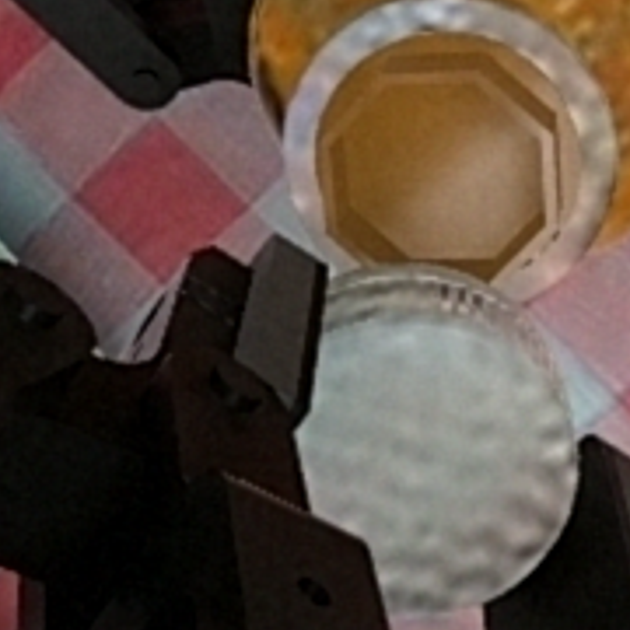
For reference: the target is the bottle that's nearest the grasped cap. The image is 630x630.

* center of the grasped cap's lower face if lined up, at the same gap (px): x=412, y=257
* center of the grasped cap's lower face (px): x=404, y=413
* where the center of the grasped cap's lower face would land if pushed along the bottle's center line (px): x=429, y=328
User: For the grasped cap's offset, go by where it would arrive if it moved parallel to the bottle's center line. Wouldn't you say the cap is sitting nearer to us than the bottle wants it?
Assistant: No
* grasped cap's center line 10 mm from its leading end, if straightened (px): x=391, y=456
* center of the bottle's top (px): x=437, y=186
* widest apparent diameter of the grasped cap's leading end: 326 px
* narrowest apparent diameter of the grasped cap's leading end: 295 px
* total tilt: 8°
